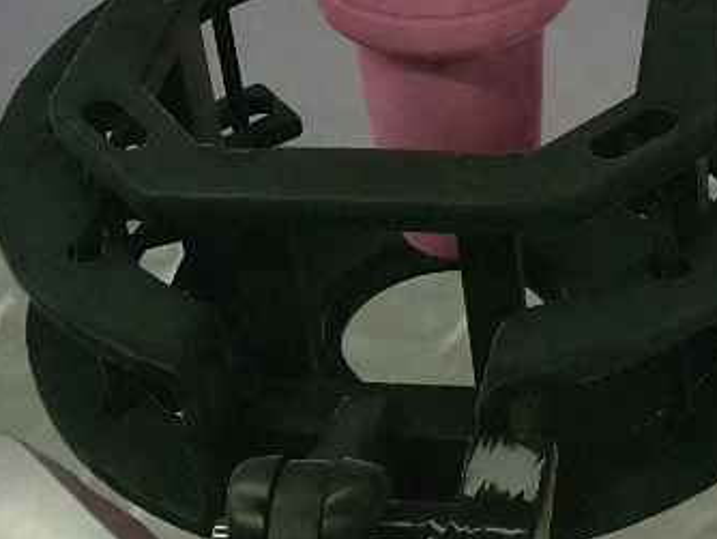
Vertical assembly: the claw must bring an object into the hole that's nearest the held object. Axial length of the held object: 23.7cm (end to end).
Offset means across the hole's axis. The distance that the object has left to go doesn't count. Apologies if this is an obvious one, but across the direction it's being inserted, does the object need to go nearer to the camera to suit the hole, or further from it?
nearer
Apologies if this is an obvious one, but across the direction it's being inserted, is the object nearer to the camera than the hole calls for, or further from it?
further
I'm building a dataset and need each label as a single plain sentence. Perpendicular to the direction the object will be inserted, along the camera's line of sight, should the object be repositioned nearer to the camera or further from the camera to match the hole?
It should be repositioned nearer to the camera.
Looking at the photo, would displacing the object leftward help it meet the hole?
Yes
